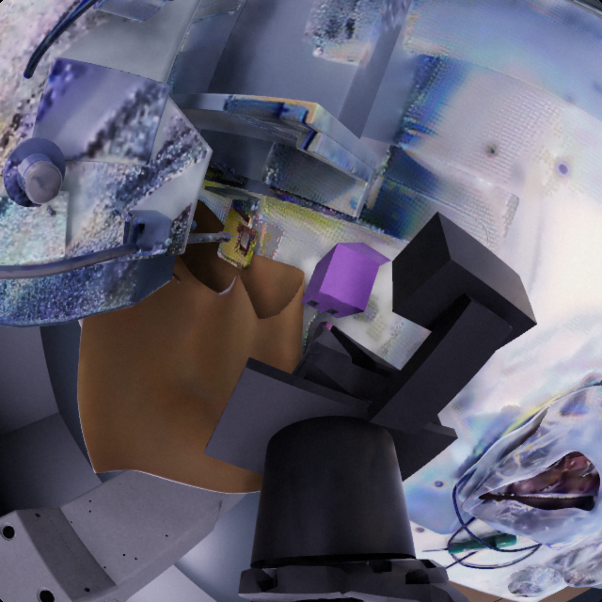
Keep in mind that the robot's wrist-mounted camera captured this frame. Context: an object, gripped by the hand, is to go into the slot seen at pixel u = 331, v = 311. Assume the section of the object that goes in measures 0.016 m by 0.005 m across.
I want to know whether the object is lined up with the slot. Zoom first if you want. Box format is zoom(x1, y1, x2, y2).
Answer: zoom(300, 280, 400, 380)
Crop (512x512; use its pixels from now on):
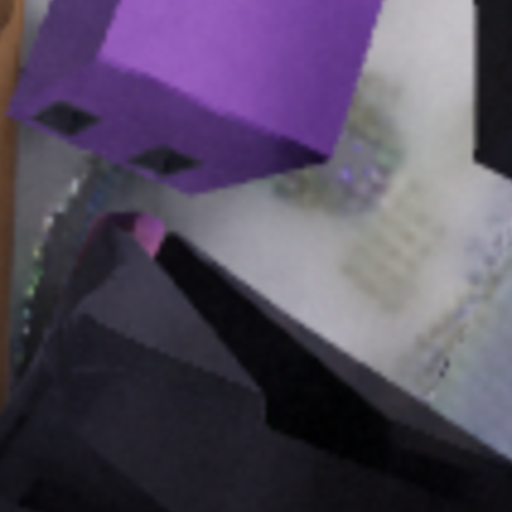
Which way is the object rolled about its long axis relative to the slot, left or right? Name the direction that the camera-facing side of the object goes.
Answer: right
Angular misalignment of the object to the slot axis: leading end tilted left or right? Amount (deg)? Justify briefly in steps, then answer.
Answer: Leading end at (130,216)
10 mm back along its center line: (105,282)
If it were straight, that would be at (105,282)
The difference has a component of 0.1 px right
At about 7.12 px/mm, that's 0.1 / 7.12 = 0.0 mm
Its tail end leans asin(0.0 / 10) = 0° that way
=> 0°
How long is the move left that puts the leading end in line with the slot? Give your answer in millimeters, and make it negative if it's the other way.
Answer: -1.6
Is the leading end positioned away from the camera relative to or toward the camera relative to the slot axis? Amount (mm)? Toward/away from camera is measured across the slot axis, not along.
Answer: Hard to tell from this view: probably between 16.0 mm toward and 1.0 mm toward. I'd look again from closer, or from another side.
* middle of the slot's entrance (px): (163,162)
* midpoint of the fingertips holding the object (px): (123,268)
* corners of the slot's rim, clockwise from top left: (128,160), (163,147), (199,164), (162,175)
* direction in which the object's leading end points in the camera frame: [0.36, -0.91, 0.21]
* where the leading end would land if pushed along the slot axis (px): (156,146)
